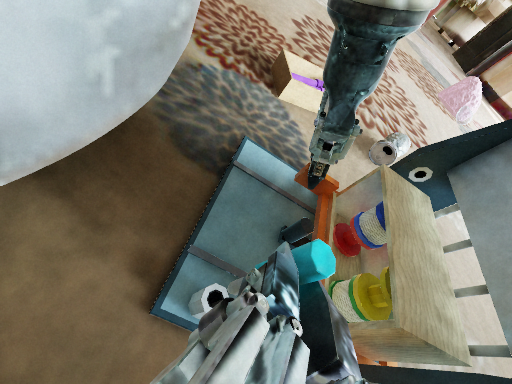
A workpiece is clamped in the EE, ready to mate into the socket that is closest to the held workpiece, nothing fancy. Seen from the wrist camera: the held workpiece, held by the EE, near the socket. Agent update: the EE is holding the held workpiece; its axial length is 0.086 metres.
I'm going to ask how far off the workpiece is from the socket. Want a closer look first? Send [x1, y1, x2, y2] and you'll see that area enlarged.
[160, 240, 260, 340]
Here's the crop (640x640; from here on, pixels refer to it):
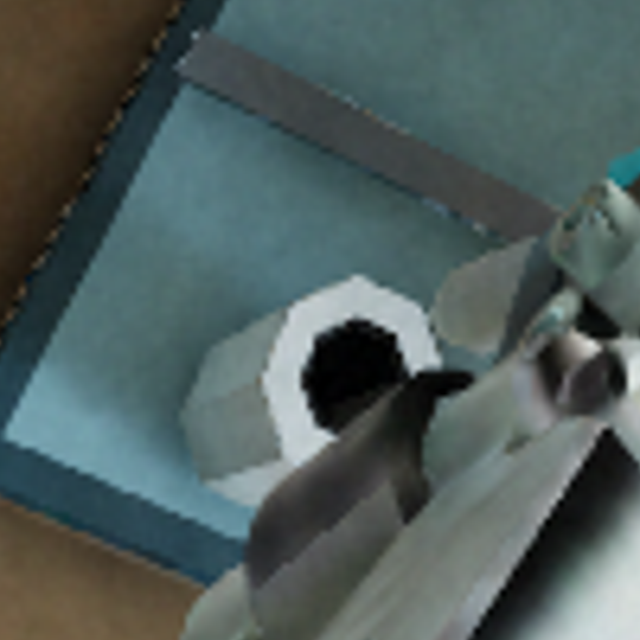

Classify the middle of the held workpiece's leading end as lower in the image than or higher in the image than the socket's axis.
Higher

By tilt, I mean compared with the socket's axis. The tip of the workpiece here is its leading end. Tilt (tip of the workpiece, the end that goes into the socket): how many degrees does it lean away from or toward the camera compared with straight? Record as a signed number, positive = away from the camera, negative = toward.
-7°

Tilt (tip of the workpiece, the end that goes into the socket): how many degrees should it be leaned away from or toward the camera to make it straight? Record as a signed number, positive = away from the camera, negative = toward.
7°
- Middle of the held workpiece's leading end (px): [450, 316]
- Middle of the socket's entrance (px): [356, 378]
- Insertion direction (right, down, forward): [-0.47, 0.47, 0.74]
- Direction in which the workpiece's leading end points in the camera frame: [-0.57, 0.45, 0.68]
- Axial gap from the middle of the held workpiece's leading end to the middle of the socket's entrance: 24.2 mm
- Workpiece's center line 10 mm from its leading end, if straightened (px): [487, 299]
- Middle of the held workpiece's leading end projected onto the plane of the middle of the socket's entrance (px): [373, 349]
